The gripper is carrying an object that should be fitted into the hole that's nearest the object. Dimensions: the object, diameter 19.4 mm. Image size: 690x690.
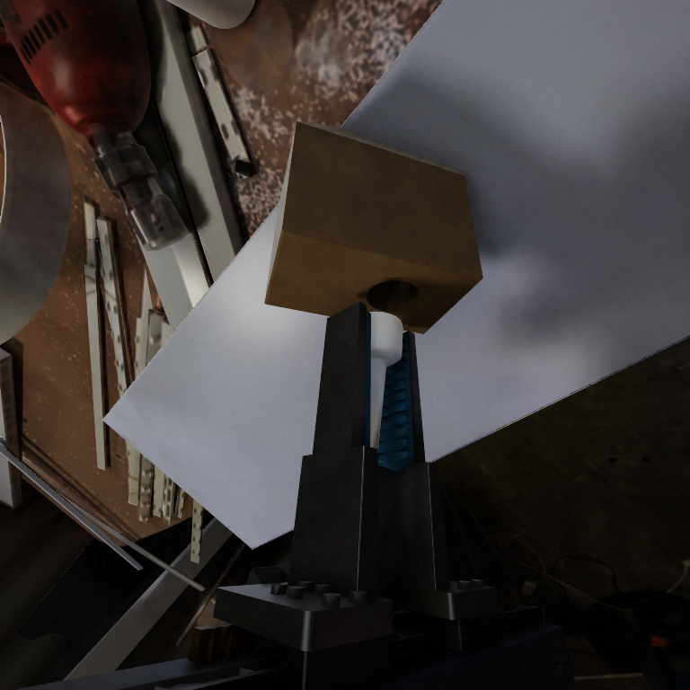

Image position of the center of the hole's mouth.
(393, 296)
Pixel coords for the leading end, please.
(376, 324)
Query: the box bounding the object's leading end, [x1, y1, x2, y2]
[351, 311, 402, 335]
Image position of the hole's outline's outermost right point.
(420, 295)
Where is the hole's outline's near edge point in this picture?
(393, 280)
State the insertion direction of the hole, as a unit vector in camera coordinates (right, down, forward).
[0.02, -0.89, 0.46]
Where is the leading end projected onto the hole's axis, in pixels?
(394, 323)
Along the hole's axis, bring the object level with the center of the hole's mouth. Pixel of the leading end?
(376, 298)
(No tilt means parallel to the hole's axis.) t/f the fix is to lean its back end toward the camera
true
